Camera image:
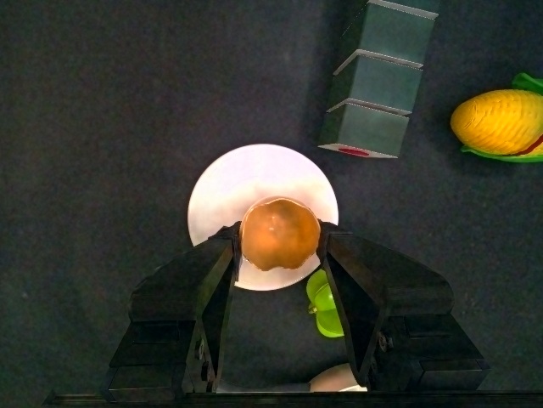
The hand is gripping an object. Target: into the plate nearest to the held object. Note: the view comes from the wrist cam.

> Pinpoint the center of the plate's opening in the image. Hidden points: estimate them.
[263, 221]
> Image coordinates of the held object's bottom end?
[272, 215]
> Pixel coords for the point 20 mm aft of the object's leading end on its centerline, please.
[277, 230]
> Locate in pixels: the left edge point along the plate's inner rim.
[194, 223]
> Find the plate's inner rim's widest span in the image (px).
135
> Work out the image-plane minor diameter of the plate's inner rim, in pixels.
131
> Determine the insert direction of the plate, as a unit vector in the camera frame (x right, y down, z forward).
[-0.08, -0.19, 0.98]
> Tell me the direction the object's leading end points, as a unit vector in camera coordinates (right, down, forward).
[-0.16, -0.37, 0.92]
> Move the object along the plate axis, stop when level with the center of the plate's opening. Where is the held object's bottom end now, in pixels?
[271, 213]
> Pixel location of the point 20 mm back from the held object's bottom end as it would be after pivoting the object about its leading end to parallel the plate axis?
[275, 224]
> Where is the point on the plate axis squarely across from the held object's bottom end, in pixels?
[264, 223]
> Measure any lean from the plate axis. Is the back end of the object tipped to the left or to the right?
right
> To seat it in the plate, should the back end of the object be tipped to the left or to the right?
left
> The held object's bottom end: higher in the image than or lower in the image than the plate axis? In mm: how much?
5 mm higher
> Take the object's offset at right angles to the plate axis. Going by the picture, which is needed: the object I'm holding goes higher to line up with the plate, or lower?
lower
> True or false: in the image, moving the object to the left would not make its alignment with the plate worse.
True
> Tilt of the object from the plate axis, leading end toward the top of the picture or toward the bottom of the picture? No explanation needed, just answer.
up
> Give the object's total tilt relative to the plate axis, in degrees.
12
